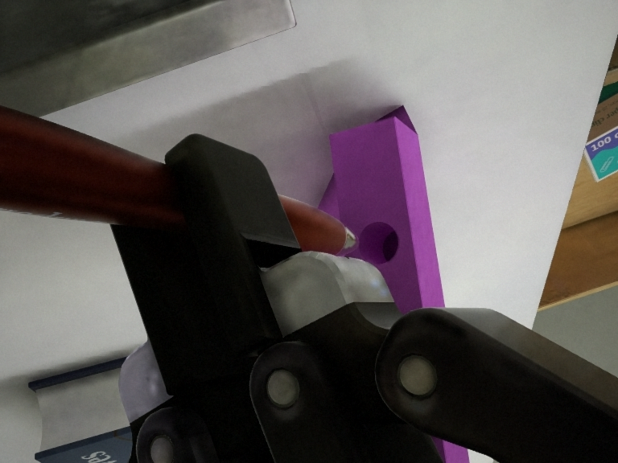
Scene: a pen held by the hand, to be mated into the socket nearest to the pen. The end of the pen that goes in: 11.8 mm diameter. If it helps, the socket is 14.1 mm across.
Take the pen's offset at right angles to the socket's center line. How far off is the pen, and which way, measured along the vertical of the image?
1.7 mm toward the bottom

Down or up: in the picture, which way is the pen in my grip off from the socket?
down

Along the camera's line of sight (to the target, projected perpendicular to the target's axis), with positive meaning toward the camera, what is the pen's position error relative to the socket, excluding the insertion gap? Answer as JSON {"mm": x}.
{"mm": 5.6}

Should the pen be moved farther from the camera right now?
Yes

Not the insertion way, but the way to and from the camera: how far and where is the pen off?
5.6 mm too close to the camera
